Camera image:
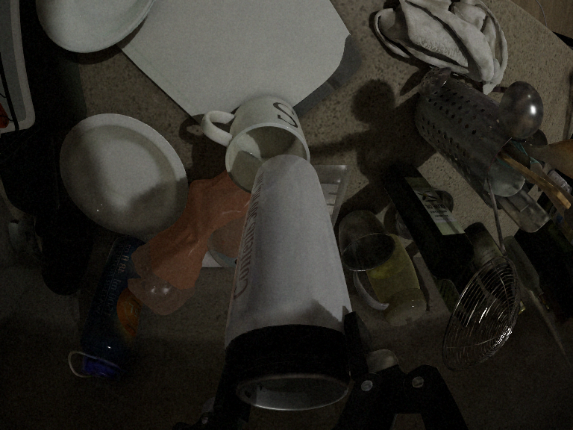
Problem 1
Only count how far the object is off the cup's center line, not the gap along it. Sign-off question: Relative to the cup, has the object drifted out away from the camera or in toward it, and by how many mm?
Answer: Out away from the camera, 20.1 mm

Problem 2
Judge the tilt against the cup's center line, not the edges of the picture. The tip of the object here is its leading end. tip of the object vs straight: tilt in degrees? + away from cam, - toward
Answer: +8°

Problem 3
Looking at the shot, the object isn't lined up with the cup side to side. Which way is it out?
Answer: Right

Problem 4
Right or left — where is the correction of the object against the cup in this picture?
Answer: Left

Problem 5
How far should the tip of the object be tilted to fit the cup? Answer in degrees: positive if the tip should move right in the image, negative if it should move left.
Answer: -4°

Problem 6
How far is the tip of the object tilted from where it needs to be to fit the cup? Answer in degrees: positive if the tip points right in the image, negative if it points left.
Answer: +4°

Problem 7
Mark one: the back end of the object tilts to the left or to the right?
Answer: left
